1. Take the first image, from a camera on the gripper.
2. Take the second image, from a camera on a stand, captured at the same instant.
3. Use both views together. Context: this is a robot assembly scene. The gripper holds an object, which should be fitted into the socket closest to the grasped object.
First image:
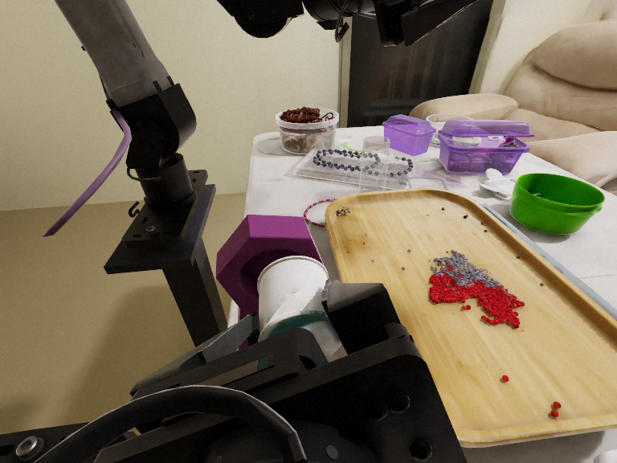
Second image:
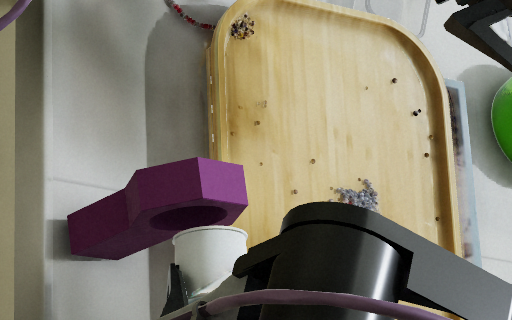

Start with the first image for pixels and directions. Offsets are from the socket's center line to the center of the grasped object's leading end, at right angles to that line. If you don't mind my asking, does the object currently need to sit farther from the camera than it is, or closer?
farther
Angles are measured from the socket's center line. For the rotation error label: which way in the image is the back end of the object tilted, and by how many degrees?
Left, 4°
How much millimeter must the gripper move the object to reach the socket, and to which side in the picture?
11.6 mm to the left
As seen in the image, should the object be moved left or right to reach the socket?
Left
